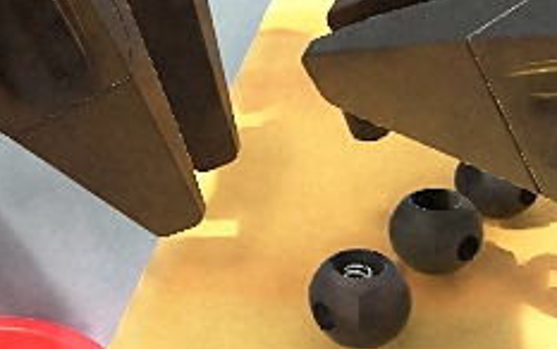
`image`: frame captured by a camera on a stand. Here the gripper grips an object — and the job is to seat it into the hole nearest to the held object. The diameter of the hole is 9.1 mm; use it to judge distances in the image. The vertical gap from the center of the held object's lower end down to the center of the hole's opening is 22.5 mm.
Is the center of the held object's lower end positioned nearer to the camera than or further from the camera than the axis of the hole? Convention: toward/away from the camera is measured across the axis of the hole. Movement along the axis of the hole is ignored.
further
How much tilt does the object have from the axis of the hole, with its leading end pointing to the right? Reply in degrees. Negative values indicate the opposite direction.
14
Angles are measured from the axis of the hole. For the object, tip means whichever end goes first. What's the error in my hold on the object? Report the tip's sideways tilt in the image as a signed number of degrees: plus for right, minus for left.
14°
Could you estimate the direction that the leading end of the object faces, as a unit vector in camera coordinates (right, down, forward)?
[0.45, 0.68, 0.57]
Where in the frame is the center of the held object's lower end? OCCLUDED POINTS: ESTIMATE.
(372, 127)
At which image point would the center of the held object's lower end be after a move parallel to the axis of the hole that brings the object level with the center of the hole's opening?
(374, 240)
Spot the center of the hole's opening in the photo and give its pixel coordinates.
(358, 263)
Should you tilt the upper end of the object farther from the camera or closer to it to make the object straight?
farther
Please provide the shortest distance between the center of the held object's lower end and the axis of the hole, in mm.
8.6
